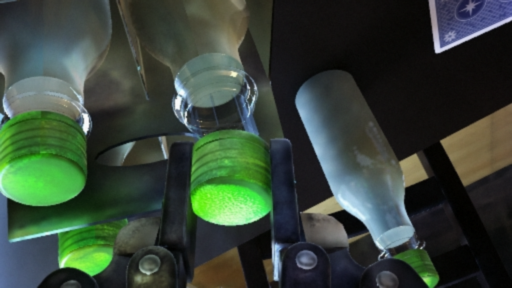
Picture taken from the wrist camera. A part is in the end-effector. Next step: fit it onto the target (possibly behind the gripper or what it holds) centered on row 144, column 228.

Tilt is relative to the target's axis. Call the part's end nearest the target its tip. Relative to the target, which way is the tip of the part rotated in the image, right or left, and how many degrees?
Right, 12 degrees
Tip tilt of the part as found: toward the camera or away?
As found, the tip is tilted 2° away from the camera.
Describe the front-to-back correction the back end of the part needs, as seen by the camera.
Leaning away from the camera
